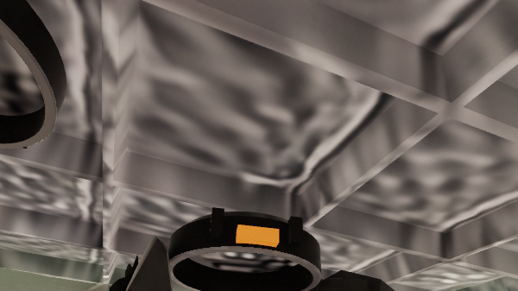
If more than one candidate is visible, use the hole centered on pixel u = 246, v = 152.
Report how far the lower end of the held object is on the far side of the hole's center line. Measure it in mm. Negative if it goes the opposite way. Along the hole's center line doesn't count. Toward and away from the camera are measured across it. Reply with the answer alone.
+28.0
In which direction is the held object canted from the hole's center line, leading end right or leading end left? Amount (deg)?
0 degrees
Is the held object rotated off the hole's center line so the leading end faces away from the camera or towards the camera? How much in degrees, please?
towards, 1 degree
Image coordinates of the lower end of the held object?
(243, 243)
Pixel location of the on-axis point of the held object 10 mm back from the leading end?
(242, 272)
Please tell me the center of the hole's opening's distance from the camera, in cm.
8.9 cm
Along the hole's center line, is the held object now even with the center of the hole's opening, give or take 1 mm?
no
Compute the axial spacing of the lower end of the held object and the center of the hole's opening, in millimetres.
13.0 mm
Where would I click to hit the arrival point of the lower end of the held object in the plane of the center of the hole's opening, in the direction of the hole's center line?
(245, 208)
